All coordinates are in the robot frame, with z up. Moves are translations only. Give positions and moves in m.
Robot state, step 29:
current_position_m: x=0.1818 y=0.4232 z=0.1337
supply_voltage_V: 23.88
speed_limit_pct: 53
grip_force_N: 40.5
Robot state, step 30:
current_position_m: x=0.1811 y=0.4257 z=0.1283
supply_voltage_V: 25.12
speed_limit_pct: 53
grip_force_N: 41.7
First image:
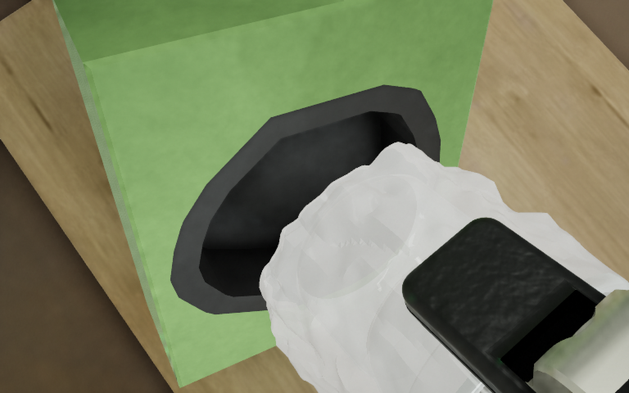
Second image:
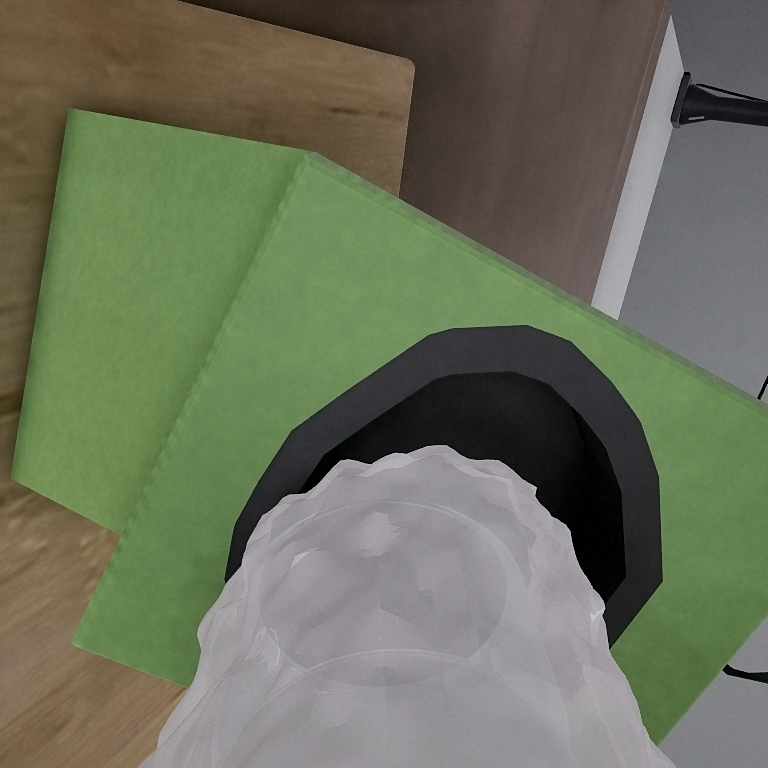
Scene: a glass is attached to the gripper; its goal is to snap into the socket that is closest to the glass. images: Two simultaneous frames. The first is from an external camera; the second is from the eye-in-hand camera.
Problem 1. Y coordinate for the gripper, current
0.4257

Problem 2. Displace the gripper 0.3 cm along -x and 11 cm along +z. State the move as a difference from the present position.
x=-0.0030 y=0.0000 z=0.1100
